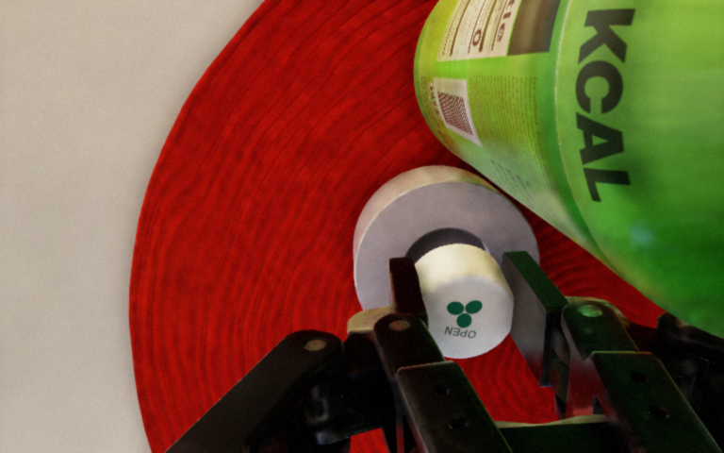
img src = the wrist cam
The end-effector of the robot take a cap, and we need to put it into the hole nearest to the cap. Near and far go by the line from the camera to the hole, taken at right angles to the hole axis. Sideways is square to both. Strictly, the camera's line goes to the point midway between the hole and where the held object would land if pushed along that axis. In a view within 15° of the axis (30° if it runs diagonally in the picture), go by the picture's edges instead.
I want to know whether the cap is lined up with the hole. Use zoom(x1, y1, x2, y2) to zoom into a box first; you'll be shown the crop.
zoom(350, 180, 550, 380)
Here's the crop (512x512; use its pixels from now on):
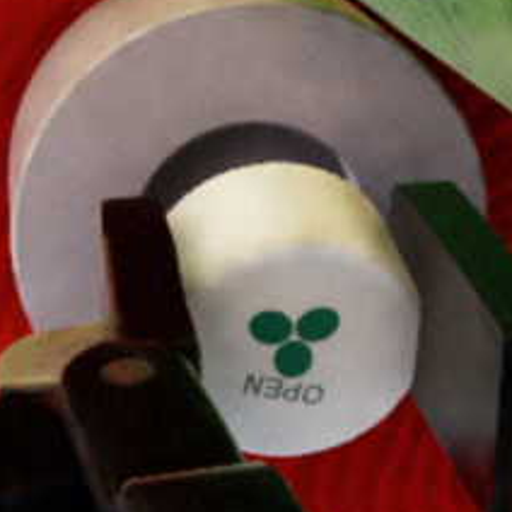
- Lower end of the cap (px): (265, 269)
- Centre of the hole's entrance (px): (250, 235)
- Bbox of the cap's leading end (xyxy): [141, 158, 390, 371]
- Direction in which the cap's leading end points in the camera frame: [-0.04, -0.44, 0.90]
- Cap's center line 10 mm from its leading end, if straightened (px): (281, 300)
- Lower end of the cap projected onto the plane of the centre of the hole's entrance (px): (242, 221)
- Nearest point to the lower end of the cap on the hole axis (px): (274, 283)
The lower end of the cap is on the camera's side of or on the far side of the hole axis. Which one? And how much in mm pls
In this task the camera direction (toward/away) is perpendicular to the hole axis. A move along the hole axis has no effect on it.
2 mm to the camera's side
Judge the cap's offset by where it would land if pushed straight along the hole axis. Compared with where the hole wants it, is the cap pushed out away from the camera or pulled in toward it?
Pulled in
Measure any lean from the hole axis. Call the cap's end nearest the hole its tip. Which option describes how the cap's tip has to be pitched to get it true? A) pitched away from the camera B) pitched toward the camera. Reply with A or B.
A
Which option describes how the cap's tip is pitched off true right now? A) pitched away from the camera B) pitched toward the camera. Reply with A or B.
B
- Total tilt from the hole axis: 10.8 degrees
